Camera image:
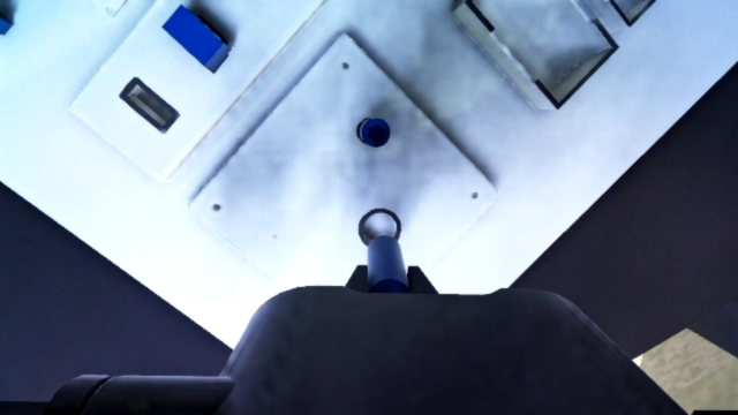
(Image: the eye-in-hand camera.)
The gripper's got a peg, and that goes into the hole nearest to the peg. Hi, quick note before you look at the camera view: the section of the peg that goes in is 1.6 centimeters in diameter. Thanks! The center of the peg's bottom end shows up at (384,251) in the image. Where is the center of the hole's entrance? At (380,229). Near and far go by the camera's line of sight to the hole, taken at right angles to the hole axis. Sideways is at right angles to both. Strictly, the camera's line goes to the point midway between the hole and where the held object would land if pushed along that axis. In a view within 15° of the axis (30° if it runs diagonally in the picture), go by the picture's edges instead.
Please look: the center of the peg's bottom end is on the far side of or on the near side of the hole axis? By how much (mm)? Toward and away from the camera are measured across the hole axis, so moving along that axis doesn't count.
far side, 5.3 mm

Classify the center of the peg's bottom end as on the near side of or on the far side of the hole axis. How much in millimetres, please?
far side, 5.3 mm

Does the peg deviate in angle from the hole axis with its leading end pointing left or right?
right

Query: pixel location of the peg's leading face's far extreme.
(390,265)

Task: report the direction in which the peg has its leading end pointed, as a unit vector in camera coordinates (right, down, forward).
[0.00, -0.25, 0.97]

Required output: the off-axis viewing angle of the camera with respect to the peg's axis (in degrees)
20°

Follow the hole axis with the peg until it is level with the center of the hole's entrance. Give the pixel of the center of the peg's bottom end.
(379,240)

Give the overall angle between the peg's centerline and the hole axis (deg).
7°
